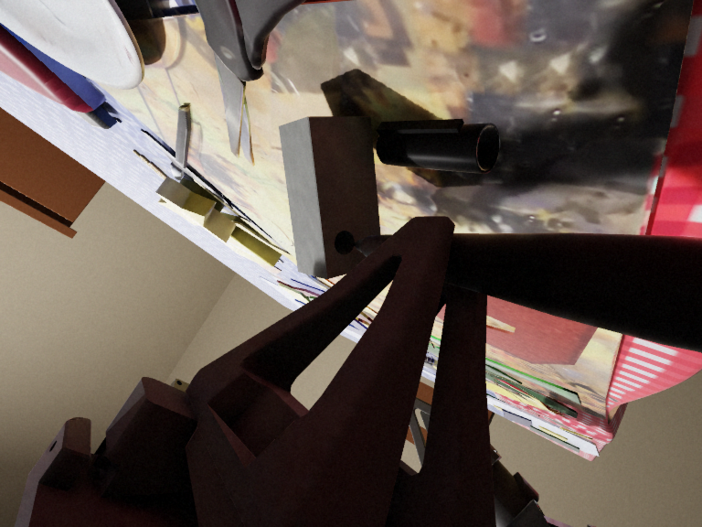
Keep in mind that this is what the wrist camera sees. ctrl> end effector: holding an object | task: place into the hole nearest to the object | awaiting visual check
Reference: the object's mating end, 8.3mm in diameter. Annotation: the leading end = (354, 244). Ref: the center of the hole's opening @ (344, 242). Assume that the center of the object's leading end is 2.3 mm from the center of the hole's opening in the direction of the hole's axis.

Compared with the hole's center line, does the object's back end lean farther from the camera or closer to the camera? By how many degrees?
7.0° closer
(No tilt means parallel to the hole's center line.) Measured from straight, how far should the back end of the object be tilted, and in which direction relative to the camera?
7.0°, away from the camera
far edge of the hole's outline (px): (354, 244)
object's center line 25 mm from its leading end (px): (392, 249)
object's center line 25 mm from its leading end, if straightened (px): (399, 250)
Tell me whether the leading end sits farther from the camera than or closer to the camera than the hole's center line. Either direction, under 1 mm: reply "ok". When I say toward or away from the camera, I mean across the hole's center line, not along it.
farther
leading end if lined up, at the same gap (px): (348, 243)
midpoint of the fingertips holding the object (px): (451, 235)
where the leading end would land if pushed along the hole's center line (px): (350, 243)
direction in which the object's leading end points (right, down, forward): [-0.49, -0.11, 0.87]
